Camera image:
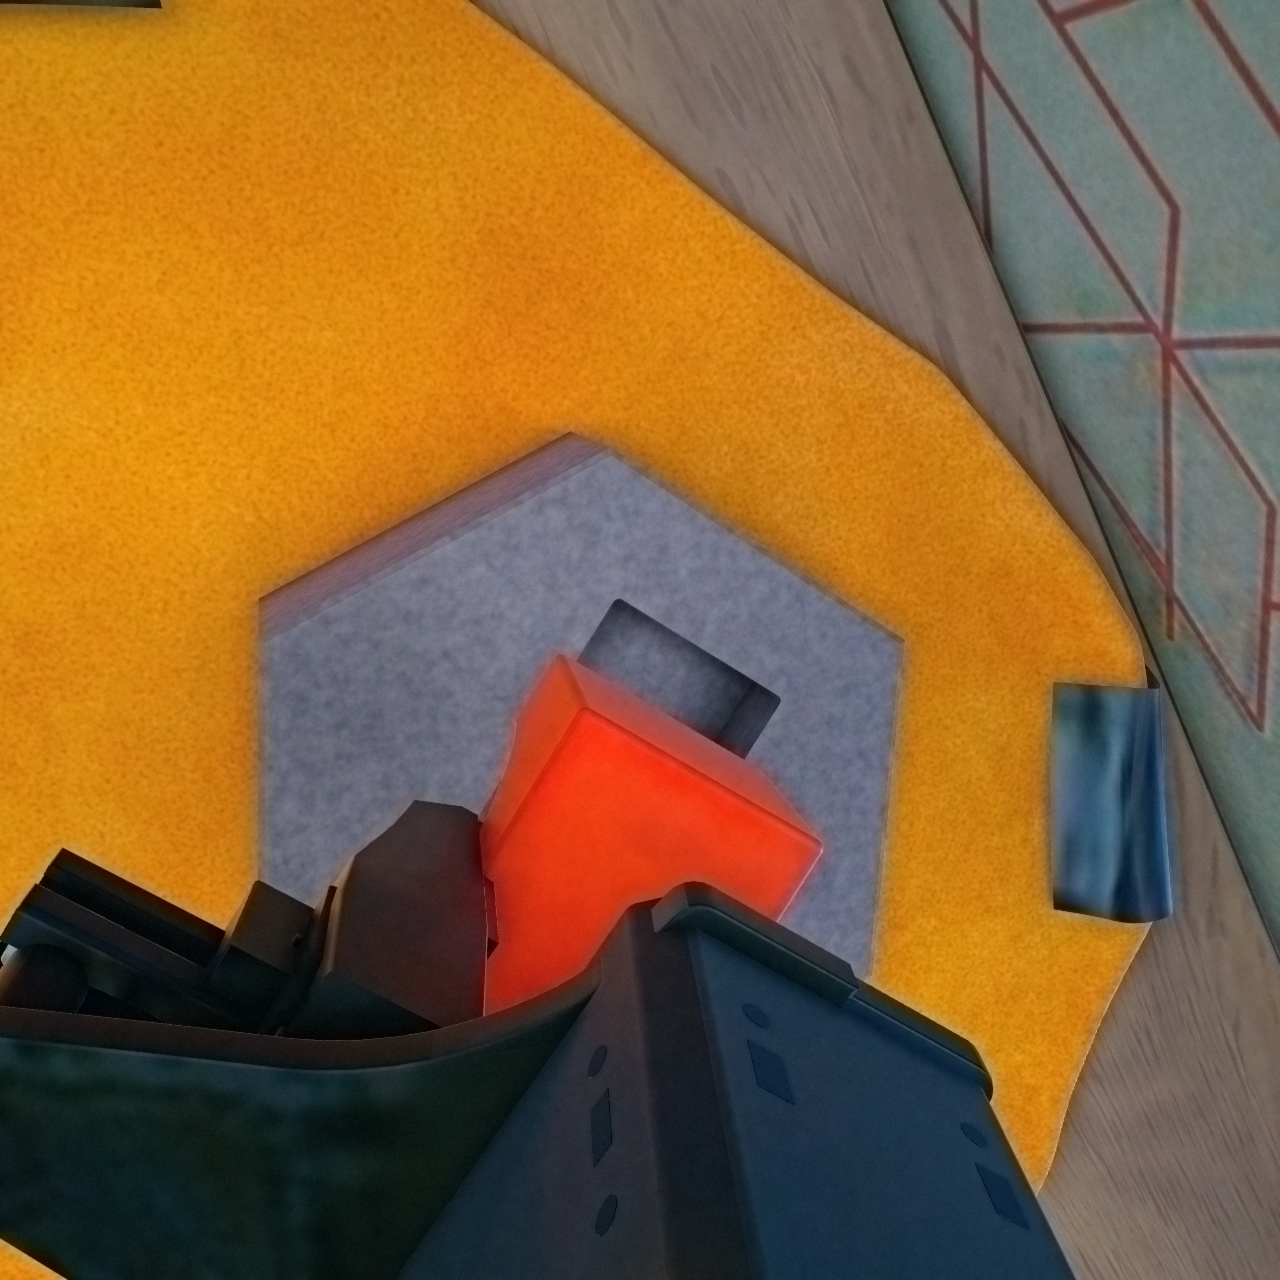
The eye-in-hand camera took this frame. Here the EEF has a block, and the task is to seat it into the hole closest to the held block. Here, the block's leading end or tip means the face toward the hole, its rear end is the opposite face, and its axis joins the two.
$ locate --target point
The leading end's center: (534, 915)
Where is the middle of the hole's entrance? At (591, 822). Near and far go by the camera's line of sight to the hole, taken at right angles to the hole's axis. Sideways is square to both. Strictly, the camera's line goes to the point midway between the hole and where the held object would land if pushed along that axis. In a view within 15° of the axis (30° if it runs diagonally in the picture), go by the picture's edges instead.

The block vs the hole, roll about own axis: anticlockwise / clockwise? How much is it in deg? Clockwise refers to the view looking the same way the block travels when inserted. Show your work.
Across its leading end, its midline runs from (429, 858) to (636, 970)
Matched to the hole, that would run from (430, 857) to (635, 971)
So it's rolled about 1° anticlockwise
=> 1 deg anticlockwise

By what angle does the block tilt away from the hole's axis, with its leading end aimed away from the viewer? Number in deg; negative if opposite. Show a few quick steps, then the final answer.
If it were straight, the block would be seen about 25° from end-on
It's seen about 21° from end-on
Its rear end leans 25 - 21 = 4° toward the viewer, so its leading end points away from the viewer
=> 4

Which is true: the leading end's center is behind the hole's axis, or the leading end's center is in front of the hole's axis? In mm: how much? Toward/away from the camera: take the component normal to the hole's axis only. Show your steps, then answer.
Leading end at (534, 915), hole at (591, 822)
Gap along the axis ≈ 31.7 mm
Pushed straight in, it lands at (494, 826)
Its miss has a component of 44.2 px toward the viewer
Scale that way ≈ 6.55 px/mm
Offset = 44.2 / 6.55 = 6.7 mm
=> 6.7 mm in front

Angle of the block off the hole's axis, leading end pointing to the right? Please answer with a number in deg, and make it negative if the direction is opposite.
4
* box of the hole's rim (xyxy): [394, 596, 783, 1034]
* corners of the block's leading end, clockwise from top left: (557, 649), (763, 769), (513, 1165), (304, 1062)
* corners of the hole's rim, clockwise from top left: (616, 596), (783, 698), (568, 1034), (394, 949)
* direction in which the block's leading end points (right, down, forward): [-0.14, -0.18, 0.97]
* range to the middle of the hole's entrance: 20.8 cm
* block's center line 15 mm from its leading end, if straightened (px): (559, 969)
